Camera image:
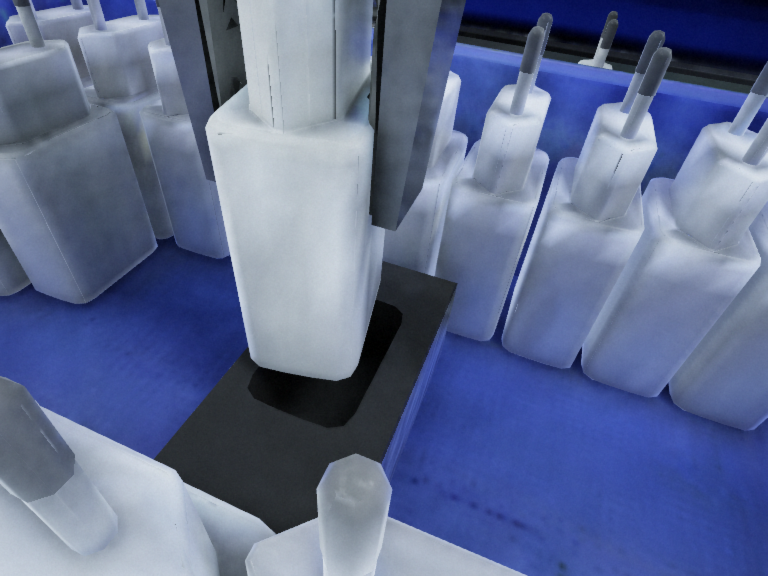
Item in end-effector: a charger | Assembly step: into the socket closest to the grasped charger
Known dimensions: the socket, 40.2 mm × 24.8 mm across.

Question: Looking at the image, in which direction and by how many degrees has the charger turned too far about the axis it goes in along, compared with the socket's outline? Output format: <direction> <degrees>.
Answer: counterclockwise 12
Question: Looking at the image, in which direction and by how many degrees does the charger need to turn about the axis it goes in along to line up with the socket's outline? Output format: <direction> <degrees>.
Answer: clockwise 12
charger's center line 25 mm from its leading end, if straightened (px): (320, 230)
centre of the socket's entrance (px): (332, 347)
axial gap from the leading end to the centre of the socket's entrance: 2.8 mm
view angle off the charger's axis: 44°
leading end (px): (322, 313)
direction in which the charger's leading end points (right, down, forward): [-0.07, 0.73, 0.68]
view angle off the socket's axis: 41°
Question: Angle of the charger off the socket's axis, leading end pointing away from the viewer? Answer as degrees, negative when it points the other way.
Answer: +1
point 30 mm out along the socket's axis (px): (331, 245)
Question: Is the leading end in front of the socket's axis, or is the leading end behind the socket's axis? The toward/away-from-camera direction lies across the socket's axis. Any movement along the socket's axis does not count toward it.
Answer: behind
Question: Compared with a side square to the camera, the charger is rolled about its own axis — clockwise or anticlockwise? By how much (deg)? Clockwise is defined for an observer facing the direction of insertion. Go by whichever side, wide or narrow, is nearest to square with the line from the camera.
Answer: clockwise, 17°
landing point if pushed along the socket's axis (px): (322, 321)
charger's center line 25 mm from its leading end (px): (319, 231)
